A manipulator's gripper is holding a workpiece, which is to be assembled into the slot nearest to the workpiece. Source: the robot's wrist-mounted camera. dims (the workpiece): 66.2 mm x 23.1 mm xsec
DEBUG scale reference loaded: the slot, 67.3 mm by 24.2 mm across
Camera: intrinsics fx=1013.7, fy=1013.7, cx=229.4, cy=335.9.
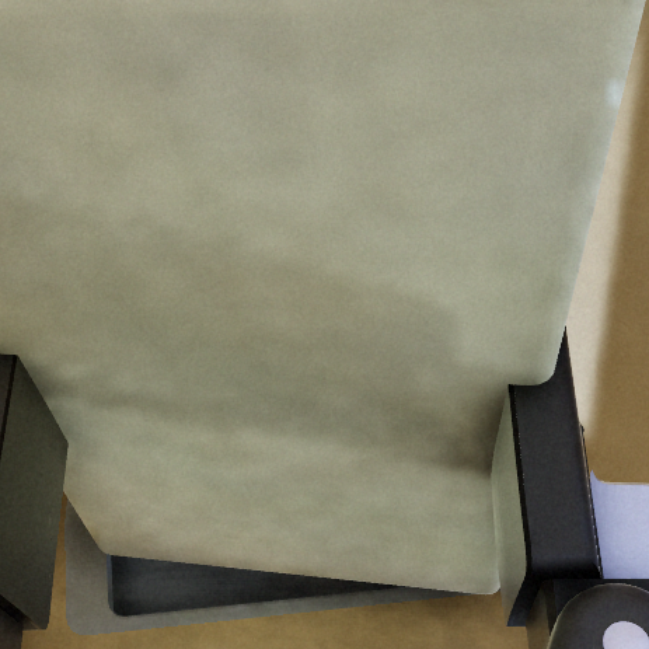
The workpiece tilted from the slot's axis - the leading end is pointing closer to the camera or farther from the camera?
farther
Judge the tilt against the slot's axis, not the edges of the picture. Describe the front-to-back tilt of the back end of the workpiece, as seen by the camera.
Leaning toward the camera
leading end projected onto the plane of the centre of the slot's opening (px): (298, 528)
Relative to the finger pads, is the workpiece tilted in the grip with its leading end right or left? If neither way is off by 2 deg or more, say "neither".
neither
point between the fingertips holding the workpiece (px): (265, 284)
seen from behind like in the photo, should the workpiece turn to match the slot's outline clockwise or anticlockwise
anticlockwise
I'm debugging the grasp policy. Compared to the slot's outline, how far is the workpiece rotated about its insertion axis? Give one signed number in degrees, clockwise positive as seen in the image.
15°
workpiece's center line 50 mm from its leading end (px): (270, 353)
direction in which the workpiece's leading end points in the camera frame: [0.13, 0.55, 0.82]
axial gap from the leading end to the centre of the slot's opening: 5.9 mm
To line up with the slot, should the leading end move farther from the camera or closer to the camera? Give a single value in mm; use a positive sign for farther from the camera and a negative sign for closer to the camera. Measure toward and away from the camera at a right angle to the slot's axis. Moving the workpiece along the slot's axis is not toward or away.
-0.3
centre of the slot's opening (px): (300, 529)
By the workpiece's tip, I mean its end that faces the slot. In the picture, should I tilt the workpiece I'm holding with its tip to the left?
Yes
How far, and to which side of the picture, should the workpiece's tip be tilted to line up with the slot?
8° to the left
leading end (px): (300, 513)
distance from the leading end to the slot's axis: 0.5 mm
